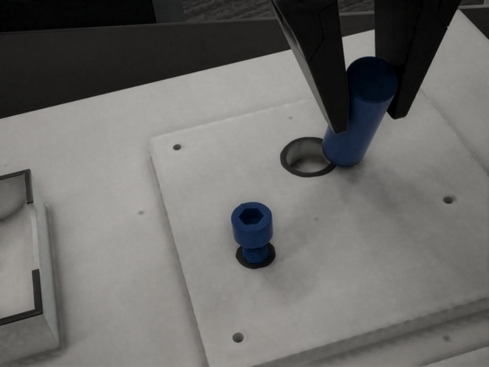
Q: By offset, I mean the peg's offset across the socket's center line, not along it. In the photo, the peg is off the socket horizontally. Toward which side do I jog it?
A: The left side

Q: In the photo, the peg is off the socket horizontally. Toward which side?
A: The right side

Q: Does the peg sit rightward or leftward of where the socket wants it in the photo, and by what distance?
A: Rightward, 13 mm

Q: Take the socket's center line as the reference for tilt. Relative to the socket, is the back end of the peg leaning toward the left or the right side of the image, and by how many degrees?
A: Toward the right side, 9 degrees

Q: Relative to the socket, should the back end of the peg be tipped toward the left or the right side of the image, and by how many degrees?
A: Toward the left side, 9 degrees

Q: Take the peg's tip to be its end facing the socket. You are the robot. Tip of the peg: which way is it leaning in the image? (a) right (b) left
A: b

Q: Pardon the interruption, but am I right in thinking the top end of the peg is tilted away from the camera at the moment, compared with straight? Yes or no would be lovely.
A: No

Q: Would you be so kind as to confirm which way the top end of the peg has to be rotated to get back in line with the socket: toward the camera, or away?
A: Away

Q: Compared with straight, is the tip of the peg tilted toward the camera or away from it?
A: The tip is tilted 24° away from the camera.
